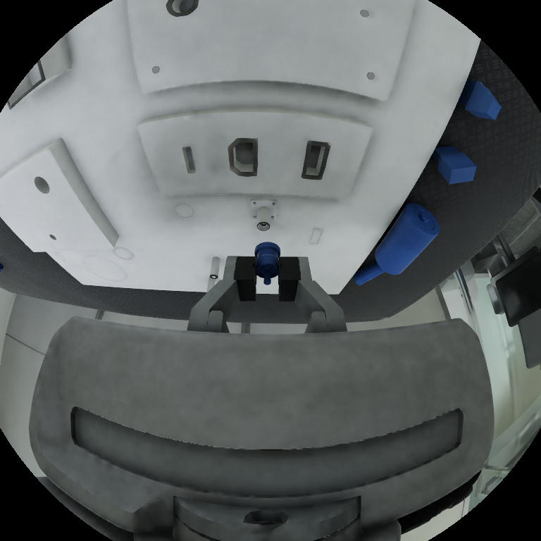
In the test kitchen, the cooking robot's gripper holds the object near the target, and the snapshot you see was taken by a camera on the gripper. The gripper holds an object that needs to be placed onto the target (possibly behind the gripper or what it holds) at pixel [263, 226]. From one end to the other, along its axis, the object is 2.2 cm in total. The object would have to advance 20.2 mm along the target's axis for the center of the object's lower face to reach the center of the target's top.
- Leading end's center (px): (267, 250)
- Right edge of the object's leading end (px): (280, 250)
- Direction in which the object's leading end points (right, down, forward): [0.00, -0.81, 0.59]
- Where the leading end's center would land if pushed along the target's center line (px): (267, 223)
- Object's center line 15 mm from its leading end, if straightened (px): (267, 273)
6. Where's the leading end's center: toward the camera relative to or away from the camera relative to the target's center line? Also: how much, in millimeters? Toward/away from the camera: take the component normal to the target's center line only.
3.1 mm toward
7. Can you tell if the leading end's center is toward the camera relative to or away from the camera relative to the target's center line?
Toward
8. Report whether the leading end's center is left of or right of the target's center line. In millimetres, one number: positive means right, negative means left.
2.5
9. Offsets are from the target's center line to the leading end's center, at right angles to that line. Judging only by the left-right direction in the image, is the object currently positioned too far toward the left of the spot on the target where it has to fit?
No
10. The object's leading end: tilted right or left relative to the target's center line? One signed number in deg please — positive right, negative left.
0
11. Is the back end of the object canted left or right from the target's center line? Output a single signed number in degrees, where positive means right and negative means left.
0
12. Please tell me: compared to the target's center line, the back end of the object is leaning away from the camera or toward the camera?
Toward
